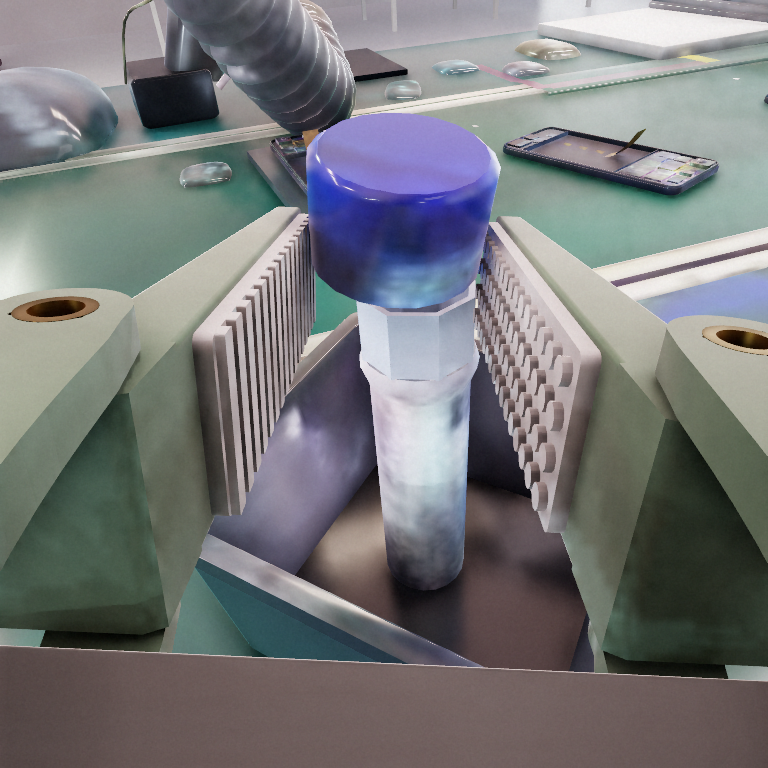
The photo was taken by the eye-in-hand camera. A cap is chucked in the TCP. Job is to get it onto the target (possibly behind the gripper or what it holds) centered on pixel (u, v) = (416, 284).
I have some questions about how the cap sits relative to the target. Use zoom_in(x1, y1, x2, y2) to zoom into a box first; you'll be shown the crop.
zoom_in(180, 110, 550, 480)
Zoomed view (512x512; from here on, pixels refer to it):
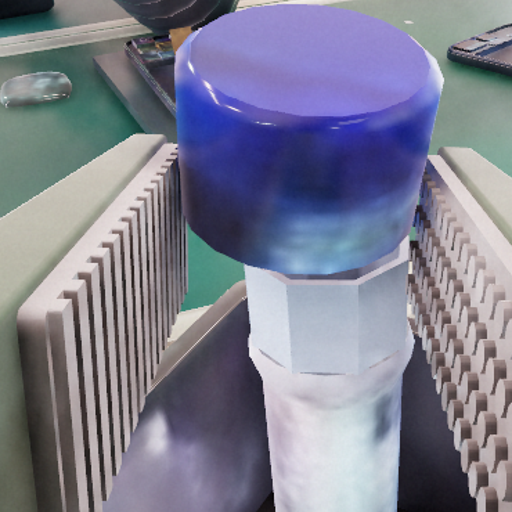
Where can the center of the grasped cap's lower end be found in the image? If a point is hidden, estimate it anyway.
(297, 198)
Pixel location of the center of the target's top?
(327, 241)
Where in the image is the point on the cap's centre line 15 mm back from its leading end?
(306, 103)
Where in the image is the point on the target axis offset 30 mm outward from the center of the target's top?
(322, 57)
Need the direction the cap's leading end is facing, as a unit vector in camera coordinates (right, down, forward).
[-0.06, 0.68, 0.73]
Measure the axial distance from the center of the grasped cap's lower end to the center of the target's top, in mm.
14
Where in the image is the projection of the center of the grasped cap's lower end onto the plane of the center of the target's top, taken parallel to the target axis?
(302, 279)
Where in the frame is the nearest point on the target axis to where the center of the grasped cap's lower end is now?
(325, 163)
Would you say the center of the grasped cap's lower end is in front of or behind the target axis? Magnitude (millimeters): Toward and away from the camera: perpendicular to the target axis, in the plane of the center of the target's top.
12 mm in front
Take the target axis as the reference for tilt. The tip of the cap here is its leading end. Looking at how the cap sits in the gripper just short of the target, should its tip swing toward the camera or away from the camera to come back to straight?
Its tip should swing 8° toward the camera.
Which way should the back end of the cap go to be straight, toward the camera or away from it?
Away from the camera, by 8°.
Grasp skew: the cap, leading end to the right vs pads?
No
